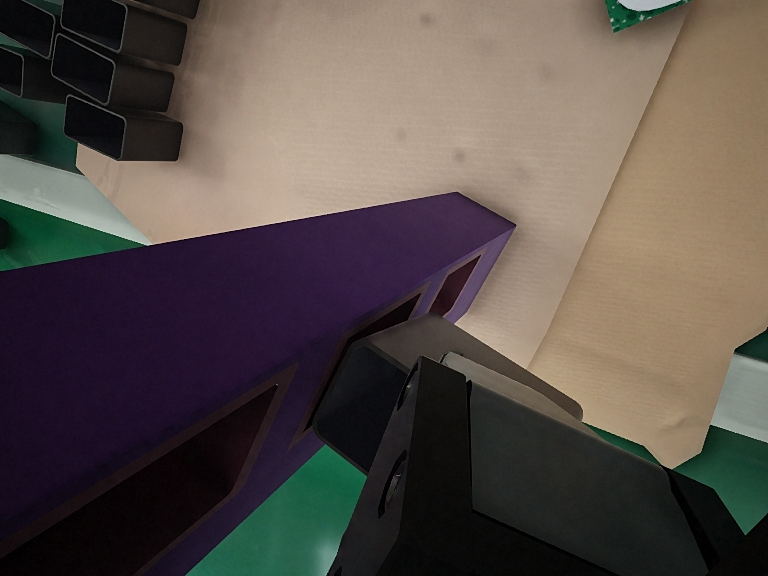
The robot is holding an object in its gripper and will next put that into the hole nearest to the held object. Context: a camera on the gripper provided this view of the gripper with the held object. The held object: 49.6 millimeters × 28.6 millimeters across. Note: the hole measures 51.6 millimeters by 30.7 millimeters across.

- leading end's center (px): [374, 360]
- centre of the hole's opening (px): [369, 354]
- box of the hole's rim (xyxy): [302, 291, 422, 433]
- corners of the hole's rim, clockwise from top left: [348, 338], [422, 291], [383, 365], [302, 433]
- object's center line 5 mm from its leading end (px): [389, 370]
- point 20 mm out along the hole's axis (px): [427, 393]
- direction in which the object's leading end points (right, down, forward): [-0.80, -0.51, 0.31]
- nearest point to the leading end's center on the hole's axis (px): [378, 361]
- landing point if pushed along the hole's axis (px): [364, 354]

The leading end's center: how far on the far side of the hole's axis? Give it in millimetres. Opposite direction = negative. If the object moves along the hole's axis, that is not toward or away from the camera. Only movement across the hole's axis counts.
-5

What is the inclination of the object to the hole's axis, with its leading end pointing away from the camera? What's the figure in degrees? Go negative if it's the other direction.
3.6

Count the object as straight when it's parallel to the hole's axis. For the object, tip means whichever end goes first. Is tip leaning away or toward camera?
away

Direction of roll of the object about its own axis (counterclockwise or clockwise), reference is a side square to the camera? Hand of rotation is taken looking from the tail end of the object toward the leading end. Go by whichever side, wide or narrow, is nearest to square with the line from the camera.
counterclockwise

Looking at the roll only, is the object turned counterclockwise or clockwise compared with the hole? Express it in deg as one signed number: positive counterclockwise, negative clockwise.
-5.9

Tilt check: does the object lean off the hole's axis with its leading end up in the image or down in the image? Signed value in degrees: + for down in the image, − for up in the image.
-0.6
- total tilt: 3.7 deg
